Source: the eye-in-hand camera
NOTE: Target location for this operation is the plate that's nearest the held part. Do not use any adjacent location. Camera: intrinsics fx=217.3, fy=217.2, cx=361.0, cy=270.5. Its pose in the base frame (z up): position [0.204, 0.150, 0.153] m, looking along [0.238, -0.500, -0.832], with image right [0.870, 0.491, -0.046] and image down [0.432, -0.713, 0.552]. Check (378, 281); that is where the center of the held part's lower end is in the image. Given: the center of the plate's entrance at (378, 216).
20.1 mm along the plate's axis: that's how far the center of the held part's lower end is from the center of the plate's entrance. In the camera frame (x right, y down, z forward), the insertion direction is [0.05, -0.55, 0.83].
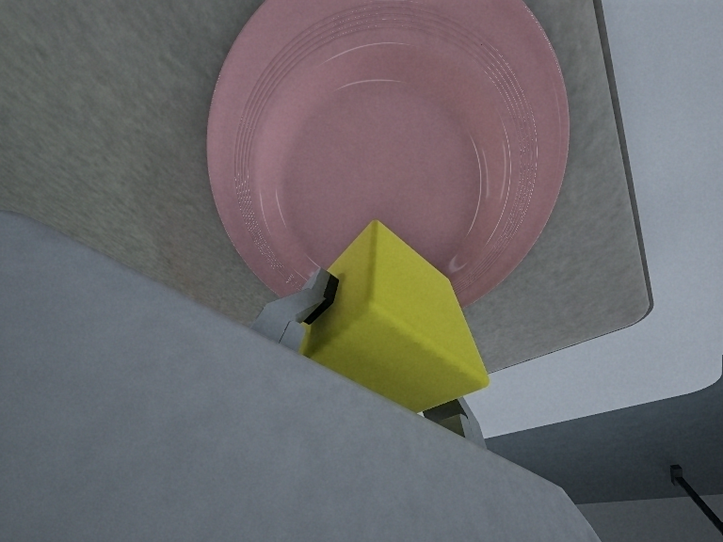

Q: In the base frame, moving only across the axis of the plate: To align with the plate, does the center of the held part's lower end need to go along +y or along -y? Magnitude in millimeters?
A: +y, 29 mm

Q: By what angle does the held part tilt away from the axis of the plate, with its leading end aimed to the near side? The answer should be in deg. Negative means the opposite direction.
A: 1.5

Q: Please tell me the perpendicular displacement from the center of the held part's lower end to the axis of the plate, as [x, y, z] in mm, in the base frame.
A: [-18.0, 29.5, 0.0]

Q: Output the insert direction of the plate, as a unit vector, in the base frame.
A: [0.00, 0.00, -1.00]

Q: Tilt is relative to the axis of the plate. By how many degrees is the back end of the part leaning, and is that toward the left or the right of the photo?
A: 2.1°, toward the left.

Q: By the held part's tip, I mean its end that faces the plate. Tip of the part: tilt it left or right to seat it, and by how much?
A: Left by 2.1°

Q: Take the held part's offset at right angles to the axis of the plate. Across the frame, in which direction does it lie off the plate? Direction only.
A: left

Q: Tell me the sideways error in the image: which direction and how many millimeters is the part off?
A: Left, 2 mm

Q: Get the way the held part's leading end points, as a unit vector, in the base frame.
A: [0.02, 0.04, -1.00]

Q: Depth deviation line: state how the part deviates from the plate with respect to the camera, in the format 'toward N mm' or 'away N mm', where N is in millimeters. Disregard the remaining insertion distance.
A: away 35 mm

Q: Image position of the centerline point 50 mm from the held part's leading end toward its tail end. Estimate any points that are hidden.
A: (376, 353)

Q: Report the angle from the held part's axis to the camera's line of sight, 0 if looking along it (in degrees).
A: 38.0°

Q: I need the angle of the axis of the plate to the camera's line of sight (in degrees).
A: 19.4°

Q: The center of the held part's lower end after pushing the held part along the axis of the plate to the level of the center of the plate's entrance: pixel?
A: (378, 264)
